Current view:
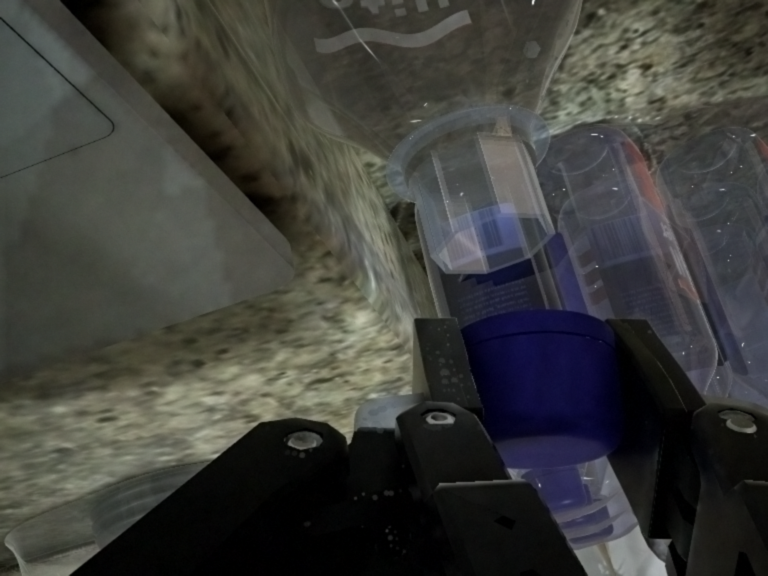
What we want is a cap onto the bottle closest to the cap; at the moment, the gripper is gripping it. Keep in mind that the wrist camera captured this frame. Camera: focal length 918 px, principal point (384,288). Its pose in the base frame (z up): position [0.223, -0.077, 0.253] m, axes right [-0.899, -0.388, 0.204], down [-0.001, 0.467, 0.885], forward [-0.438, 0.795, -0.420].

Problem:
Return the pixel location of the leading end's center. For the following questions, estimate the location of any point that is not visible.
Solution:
(531,341)
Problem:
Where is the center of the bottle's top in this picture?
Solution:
(493,245)
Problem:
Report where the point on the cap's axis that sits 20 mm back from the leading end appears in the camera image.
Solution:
(539,450)
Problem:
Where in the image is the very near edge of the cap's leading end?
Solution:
(522,309)
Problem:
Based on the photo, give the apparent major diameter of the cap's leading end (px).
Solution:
165 px
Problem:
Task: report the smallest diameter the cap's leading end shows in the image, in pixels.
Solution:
59 px
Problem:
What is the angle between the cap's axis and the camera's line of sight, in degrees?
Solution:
69 deg
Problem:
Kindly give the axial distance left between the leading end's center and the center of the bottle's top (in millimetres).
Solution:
19.1 mm
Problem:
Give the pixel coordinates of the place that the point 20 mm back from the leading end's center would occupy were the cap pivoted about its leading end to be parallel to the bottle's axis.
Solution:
(562,447)
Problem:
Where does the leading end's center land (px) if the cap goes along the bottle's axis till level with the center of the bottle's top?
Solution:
(503,249)
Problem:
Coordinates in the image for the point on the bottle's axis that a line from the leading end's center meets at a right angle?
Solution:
(520,338)
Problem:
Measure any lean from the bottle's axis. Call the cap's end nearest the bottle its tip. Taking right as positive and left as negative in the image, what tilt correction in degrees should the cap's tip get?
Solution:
-11°
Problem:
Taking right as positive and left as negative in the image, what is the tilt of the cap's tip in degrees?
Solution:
11°
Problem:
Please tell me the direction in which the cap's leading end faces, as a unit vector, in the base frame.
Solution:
[-0.18, -0.09, -0.98]
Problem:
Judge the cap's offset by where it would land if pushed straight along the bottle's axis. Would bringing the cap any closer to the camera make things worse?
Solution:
No
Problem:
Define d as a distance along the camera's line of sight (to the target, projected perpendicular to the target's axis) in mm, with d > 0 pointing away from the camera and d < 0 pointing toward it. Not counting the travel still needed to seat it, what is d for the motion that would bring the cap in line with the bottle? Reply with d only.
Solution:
-3.0
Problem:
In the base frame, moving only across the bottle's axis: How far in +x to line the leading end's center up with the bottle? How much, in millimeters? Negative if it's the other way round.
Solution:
3.1
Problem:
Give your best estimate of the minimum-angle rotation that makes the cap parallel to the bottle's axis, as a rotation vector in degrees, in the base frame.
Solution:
[5, -10, 0]
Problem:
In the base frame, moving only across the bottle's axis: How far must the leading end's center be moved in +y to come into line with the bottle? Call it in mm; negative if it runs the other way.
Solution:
-1.4
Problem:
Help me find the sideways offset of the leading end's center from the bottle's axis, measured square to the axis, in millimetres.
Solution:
3.4 mm
